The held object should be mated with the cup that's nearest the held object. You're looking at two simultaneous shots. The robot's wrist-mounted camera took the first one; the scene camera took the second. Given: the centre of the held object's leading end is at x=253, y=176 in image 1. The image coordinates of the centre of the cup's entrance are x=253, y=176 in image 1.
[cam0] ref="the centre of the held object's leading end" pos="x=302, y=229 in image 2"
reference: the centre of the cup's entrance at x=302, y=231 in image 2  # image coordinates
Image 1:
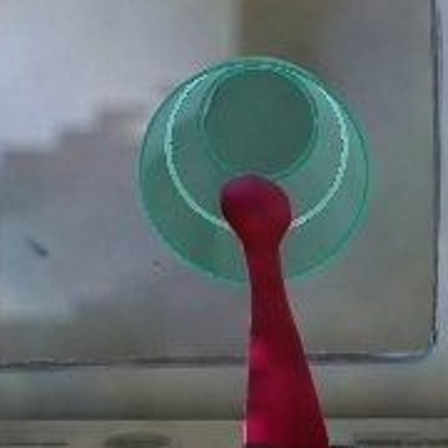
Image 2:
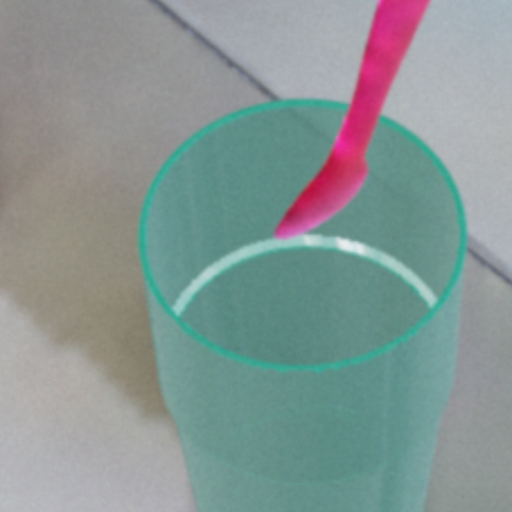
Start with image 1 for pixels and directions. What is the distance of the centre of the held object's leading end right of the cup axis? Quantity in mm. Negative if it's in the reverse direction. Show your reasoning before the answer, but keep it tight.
Leading end at x=253, y=176, cup at x=253, y=176
Gap along the axis ≈ 1.0 mm
Pushed straight in, it lands at x=253, y=175
Its miss has a component of 0.3 px left
Scale that way ≈ 2.71 px/mm
Offset = 0.3 / 2.71 = 0.1 mm
=> -0.1
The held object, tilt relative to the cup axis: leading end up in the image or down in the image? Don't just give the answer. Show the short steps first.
Leading end at x=253, y=176
50 mm back along its center line: x=262, y=245
If it were straight, that would be at x=249, y=209
The difference has a component of 36.3 px down in the image
At about 3.05 px/mm, that's 36.3 / 3.05 = 11.9 mm
Its back end leans asin(11.9 / 50) = 14° that way, so its leading end points up in the image
=> Up
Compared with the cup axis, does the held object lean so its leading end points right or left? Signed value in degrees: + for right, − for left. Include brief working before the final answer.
Leading end at x=253, y=176
50 mm back along its center line: x=262, y=245
If it were straight, that would be at x=249, y=209
The difference has a component of 14.8 px right
At about 3.19 px/mm, that's 14.8 / 3.19 = 4.6 mm
Its back end leans asin(4.6 / 50) = 5° that way, so its leading end points left
=> -5
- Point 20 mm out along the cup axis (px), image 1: x=252, y=187
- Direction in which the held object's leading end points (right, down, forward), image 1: [0.05, -0.67, 0.74]
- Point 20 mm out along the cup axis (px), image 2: x=300, y=188
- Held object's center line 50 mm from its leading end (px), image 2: x=342, y=142
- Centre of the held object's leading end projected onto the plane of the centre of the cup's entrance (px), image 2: x=302, y=231
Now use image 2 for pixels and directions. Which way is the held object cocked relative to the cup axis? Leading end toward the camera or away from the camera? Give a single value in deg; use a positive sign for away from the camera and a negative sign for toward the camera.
7
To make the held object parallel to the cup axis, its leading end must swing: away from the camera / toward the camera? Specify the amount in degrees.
Toward, 7°
